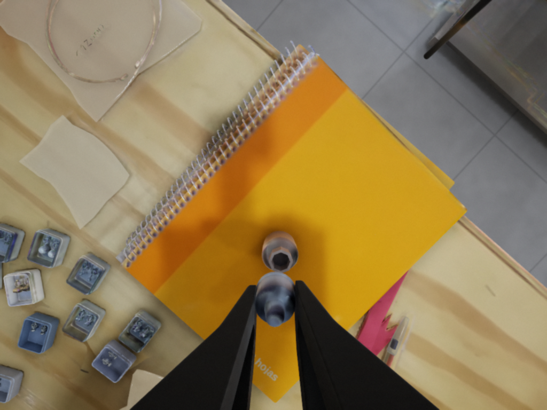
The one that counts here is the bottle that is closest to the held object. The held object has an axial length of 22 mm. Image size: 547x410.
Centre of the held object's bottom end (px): (276, 290)
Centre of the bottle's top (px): (280, 261)
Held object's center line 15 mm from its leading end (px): (275, 309)
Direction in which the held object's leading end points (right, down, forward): [0.02, -0.13, 0.99]
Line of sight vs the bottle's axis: 15 deg
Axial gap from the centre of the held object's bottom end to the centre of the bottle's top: 28.9 mm
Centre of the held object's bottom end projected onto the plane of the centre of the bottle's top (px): (276, 269)
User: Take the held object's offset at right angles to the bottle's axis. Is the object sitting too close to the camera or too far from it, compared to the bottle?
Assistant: Too far
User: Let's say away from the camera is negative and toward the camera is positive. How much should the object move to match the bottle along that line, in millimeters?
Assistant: +4.3 mm
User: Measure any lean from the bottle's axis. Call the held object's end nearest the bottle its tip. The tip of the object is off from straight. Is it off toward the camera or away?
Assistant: toward
